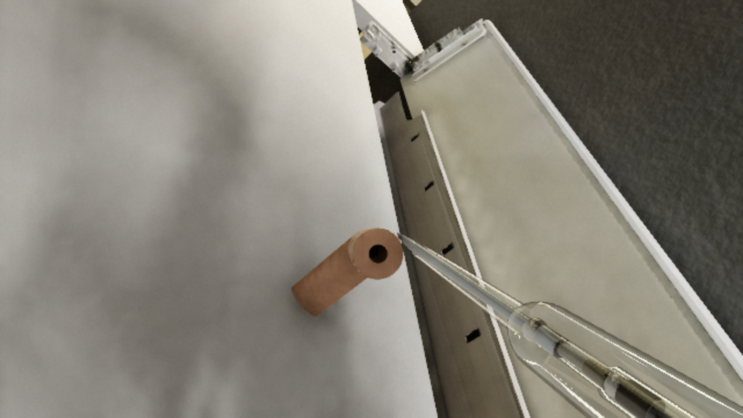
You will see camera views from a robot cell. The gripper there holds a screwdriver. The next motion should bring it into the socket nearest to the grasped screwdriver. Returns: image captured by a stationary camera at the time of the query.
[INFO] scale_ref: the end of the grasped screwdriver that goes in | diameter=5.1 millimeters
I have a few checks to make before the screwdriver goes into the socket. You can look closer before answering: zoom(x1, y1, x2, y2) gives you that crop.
zoom(340, 180, 460, 300)
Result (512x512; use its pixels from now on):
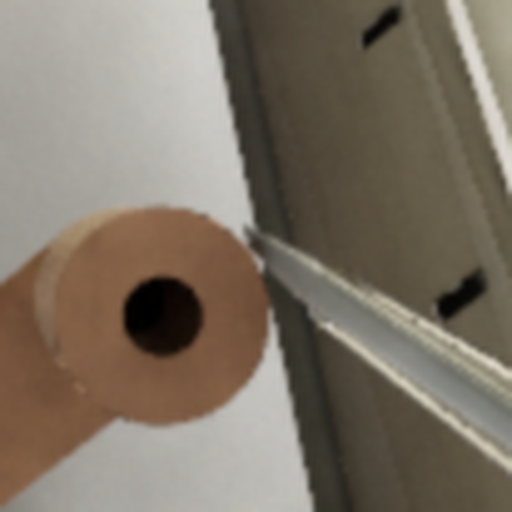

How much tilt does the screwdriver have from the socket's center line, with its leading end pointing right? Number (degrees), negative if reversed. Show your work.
Leading end at (249, 239)
30 mm back along its center line: (456, 382)
If it were straight, that would be at (318, 246)
The difference has a component of 146.5 px right
At about 15.81 px/mm, that's 146.5 / 15.81 = 9.3 mm
Its tail end leans asin(9.3 / 30) = 18° that way, so its leading end points left
Answer: -18

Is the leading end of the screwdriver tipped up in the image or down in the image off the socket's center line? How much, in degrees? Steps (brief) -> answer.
Leading end at (249, 239)
30 mm back along its center line: (456, 382)
If it were straight, that would be at (318, 246)
The difference has a component of 138.8 px down in the image
At about 16.08 px/mm, that's 138.8 / 16.08 = 8.6 mm
Its tail end leans asin(8.6 / 30) = 17° that way, so its leading end points up in the image
Answer: up, 17°

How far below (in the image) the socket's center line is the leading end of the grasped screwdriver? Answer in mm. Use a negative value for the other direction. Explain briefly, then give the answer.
Leading end at (249, 239), socket at (162, 316)
Gap along the axis ≈ 2.0 mm
Pushed straight in, it lands at (246, 239)
Its miss has a component of 76.9 px up in the image
Scale that way ≈ 13.14 px/mm
Offset = 76.9 / 13.14 = 5.9 mm
Answer: -5.9

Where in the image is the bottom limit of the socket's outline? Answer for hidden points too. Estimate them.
(162, 356)

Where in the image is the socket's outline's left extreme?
(122, 316)

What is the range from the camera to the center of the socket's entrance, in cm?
16.4 cm

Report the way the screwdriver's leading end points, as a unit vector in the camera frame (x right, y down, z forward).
[-0.39, -0.25, 0.89]
